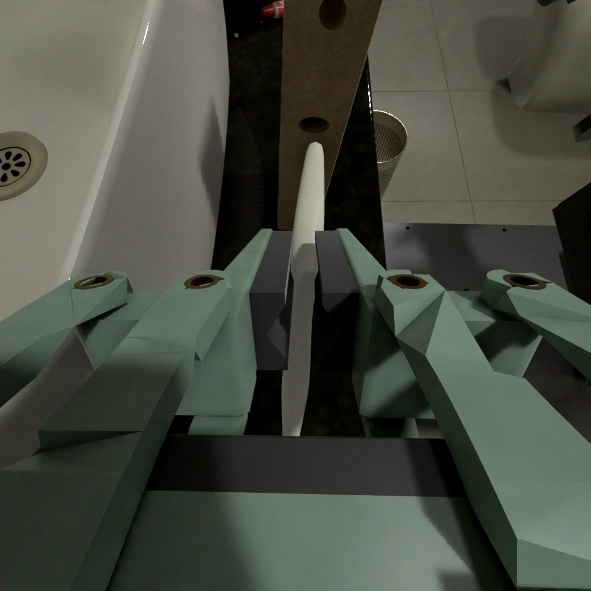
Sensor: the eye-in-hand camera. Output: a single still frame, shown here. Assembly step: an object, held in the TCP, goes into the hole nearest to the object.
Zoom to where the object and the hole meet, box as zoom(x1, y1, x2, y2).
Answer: zoom(210, 70, 400, 260)
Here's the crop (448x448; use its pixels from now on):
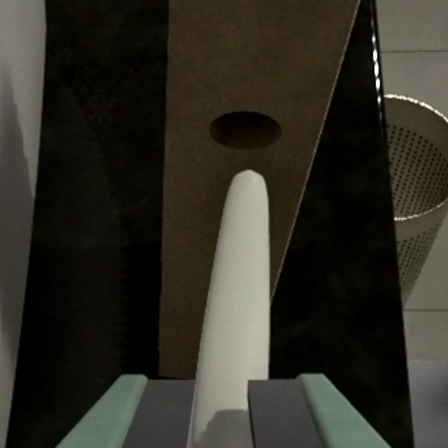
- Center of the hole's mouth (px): [245, 131]
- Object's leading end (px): [249, 172]
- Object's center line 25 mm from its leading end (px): [239, 292]
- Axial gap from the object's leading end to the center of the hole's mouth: 11.6 mm
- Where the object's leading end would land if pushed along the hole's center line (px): [253, 124]
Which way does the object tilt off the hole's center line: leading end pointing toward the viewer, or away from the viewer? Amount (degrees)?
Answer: 5.3 deg toward
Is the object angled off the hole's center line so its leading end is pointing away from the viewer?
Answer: No
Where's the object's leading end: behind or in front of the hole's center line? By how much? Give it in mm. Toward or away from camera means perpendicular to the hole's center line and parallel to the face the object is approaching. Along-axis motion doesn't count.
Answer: 1.6 mm in front
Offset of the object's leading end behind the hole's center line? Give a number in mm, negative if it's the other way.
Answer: -1.6
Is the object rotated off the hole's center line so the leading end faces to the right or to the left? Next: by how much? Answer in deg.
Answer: 0.1 deg left
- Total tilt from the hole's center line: 5.3 deg
